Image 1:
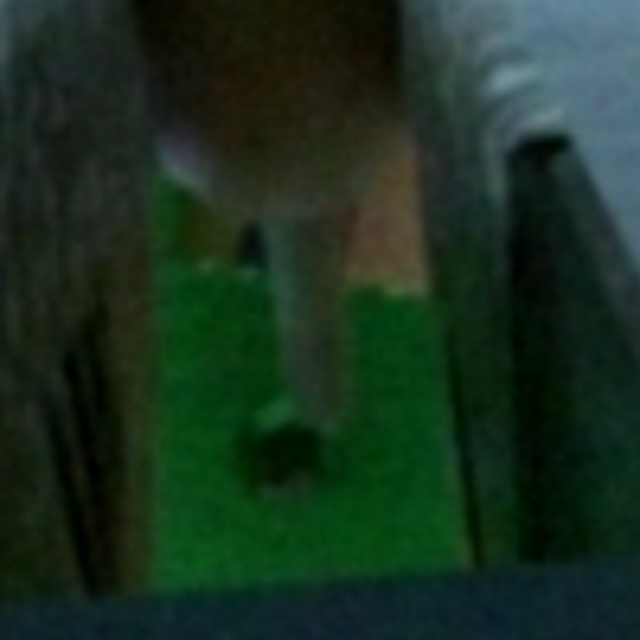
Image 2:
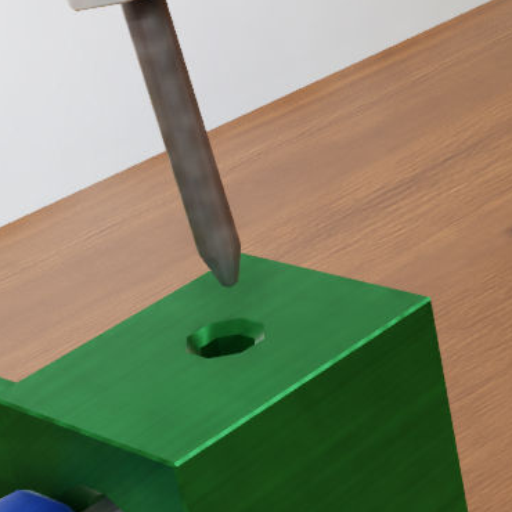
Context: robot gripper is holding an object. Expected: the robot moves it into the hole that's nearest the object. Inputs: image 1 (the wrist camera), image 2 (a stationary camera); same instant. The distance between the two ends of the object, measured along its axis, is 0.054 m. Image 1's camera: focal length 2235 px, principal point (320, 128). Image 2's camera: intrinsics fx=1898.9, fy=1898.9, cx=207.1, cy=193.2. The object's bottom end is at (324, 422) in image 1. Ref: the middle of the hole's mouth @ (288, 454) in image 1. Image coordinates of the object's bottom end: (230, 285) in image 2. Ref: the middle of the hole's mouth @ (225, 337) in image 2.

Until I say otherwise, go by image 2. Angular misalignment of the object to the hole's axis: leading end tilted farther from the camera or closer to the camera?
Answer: Closer
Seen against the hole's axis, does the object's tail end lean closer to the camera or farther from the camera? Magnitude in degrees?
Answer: Farther, 5°
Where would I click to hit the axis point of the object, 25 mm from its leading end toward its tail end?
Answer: (158, 53)
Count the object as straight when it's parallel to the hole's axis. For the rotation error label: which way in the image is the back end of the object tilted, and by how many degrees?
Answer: Left, 5°
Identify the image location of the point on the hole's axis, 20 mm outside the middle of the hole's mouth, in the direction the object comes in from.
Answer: (184, 155)
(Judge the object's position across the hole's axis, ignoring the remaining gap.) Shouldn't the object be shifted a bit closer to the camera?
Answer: Yes
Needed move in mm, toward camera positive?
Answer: 2.4 mm
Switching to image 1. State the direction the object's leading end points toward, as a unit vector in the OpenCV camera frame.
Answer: [0.07, 0.63, 0.77]
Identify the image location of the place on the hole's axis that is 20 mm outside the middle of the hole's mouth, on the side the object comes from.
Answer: (257, 321)
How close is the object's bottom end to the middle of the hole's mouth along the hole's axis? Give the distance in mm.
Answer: 4.5 mm
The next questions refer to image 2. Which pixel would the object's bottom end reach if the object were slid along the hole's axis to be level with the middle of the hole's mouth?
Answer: (239, 324)
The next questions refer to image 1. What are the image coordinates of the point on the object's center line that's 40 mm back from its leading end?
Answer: (273, 31)
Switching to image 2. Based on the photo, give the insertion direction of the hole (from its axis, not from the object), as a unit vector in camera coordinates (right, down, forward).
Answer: [0.20, 0.91, 0.36]
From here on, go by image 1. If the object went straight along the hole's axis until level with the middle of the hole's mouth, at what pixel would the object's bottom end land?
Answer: (330, 450)
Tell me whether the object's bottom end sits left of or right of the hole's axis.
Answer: Right
